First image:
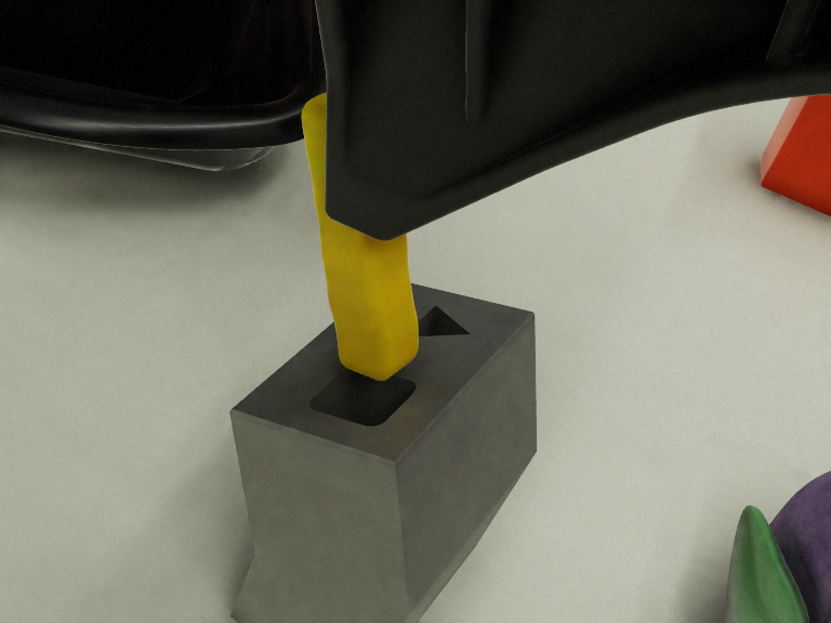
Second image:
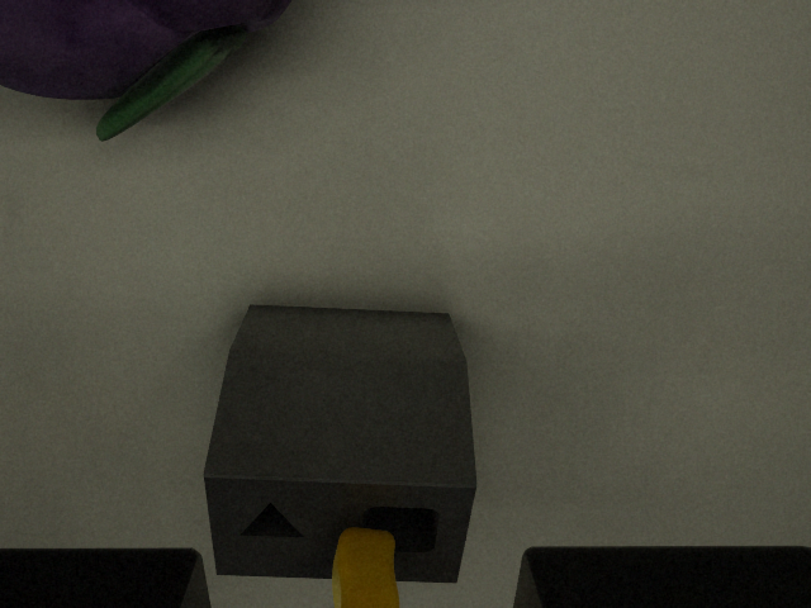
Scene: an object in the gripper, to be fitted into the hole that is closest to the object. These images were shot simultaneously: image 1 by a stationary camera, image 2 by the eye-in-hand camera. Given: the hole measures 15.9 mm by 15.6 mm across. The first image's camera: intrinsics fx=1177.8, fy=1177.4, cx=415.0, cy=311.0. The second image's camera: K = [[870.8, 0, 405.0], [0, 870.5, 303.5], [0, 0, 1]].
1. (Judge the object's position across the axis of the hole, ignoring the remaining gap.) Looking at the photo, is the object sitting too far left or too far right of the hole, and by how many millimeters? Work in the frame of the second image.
Too far left, 7.2 mm

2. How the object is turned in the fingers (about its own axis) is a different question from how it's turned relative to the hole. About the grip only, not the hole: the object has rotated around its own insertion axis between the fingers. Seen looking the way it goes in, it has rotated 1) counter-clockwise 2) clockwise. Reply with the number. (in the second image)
2

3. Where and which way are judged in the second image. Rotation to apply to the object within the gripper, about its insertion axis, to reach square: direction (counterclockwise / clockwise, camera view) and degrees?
counterclockwise, 9.6°

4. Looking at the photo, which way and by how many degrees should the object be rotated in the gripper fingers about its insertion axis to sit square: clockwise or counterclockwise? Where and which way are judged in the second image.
counterclockwise, 9.6°

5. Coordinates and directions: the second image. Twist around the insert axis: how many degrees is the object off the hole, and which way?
7.3°, clockwise
